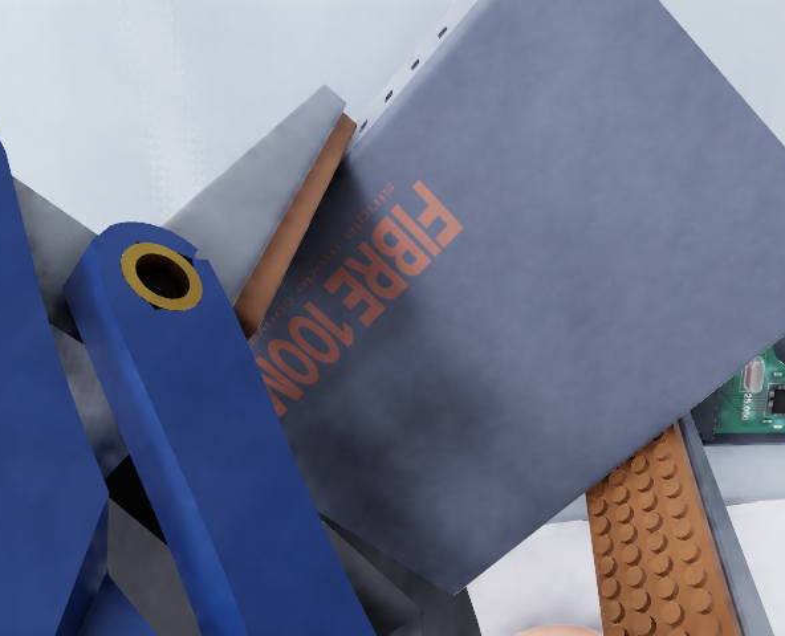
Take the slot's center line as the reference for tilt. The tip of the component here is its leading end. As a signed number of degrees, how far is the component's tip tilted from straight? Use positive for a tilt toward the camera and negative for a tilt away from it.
-2°
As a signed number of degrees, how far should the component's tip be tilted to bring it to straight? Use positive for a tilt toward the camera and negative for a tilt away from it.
+2°
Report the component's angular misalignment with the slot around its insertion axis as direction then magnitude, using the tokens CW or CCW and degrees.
CCW 8
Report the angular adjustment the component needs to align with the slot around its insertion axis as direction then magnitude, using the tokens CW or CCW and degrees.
CW 8
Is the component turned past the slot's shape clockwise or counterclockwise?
counterclockwise
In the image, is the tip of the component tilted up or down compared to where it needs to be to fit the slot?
down
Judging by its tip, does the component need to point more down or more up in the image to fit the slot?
up
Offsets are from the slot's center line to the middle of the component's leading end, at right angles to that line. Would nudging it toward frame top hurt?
Yes
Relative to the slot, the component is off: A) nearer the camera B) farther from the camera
B
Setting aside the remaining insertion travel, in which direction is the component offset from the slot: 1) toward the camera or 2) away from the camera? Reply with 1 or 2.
2
